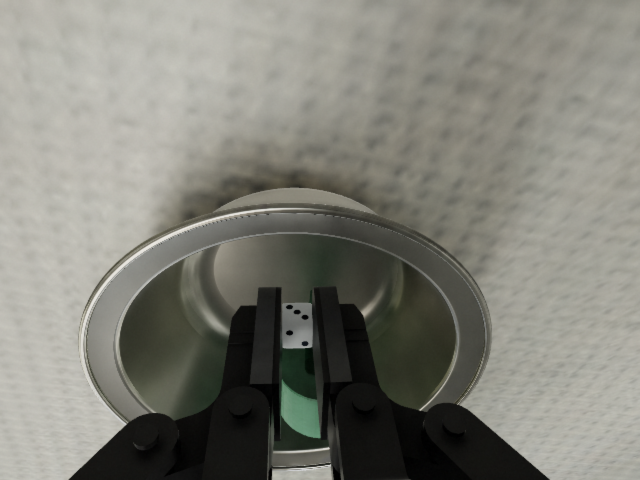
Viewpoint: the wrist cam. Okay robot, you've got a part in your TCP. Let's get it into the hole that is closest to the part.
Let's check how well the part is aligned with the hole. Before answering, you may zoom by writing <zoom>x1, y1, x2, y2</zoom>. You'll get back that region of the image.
<zoom>240, 290, 400, 450</zoom>
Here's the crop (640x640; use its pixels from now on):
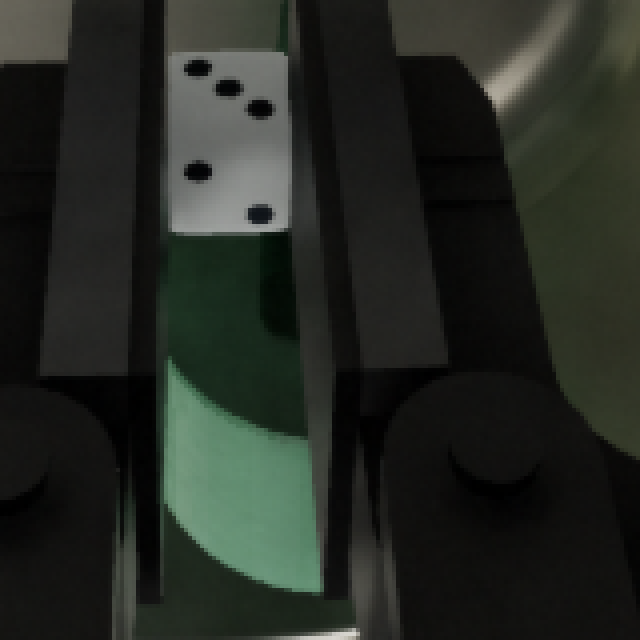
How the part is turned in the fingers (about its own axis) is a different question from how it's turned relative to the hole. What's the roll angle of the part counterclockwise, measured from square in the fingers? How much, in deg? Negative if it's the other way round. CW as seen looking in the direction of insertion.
-1
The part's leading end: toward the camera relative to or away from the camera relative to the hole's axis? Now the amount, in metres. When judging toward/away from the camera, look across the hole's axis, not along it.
0.0029 m toward
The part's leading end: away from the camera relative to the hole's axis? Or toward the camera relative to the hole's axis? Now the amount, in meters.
0.0029 m toward
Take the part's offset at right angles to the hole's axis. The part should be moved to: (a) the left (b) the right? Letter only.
b
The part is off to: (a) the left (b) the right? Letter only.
a
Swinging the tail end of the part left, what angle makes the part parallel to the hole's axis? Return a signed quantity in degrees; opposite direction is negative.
0
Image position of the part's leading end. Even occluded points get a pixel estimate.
(228, 192)
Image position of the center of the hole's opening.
(331, 277)
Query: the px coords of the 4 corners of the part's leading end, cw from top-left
(161, 145), (293, 143), (299, 242), (158, 245)
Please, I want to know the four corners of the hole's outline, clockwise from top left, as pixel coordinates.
(257, 221), (398, 219), (410, 336), (261, 339)
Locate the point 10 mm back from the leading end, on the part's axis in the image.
(228, 100)
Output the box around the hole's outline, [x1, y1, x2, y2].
[257, 219, 410, 339]
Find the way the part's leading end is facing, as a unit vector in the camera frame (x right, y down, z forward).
[-0.03, 0.83, 0.55]
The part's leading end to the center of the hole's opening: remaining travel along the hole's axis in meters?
0.0141 m
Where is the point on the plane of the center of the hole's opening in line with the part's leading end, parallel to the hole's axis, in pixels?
(228, 302)
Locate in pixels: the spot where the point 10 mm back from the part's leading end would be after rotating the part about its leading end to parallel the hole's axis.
(227, 106)
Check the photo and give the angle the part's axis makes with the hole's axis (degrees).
4
